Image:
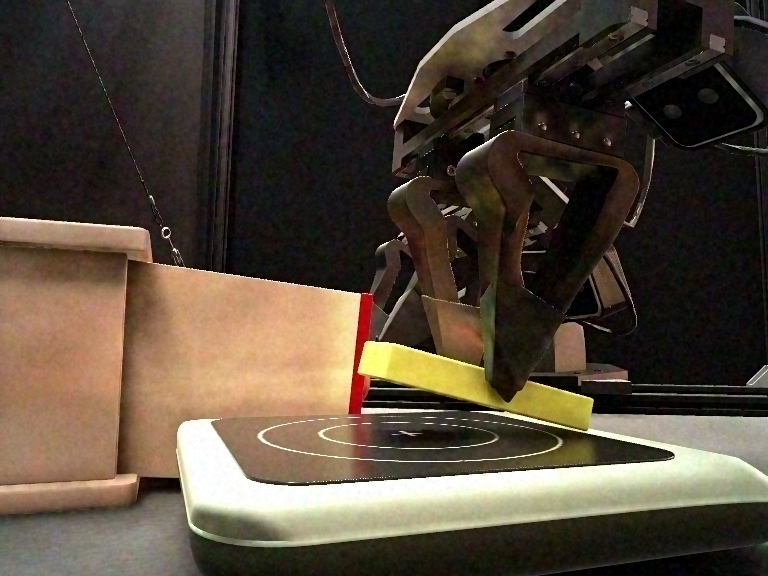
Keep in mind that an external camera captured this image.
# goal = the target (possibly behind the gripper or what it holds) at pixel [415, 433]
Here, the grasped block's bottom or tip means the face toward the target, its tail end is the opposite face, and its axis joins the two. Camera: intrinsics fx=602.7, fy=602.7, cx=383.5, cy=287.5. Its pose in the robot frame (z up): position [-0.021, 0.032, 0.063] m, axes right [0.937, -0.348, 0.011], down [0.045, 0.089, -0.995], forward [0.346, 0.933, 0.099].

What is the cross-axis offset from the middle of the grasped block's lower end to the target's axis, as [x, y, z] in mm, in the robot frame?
[-17.9, 8.4, 0.0]

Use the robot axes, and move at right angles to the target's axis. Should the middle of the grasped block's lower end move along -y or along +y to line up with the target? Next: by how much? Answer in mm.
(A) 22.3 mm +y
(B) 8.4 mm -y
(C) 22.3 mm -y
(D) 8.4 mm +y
D

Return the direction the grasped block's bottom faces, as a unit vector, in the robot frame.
[-0.24, 0.03, -0.97]

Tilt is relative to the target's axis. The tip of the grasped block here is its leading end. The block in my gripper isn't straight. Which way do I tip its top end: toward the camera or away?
Toward the camera.

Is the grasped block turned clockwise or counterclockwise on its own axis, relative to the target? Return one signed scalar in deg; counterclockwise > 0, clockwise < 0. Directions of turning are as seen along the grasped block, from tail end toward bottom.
0

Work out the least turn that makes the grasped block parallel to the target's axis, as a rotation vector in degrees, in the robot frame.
[-2, -14, 0]
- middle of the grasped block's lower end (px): x=472, y=403
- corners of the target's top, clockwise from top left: x=185, y=417, x=496, y=408, x=750, y=456, x=213, y=494
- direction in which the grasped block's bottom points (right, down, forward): [-0.24, 0.96, -0.15]
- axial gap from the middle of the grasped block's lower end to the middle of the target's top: 10.7 mm
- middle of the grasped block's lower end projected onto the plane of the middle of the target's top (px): x=473, y=434
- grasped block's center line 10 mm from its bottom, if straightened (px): x=472, y=373
